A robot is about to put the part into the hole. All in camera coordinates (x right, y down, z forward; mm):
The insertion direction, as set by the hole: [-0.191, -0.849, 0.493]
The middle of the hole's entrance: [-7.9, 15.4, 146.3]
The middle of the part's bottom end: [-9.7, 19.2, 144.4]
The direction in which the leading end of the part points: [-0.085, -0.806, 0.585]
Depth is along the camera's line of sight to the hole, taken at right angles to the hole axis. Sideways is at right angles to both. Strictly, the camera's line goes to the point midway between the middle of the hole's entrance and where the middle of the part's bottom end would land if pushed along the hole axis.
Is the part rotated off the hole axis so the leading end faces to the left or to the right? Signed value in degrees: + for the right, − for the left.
+6

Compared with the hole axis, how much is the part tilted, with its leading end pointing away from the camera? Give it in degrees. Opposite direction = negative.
+6

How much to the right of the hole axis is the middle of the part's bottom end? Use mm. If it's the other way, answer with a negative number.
-3
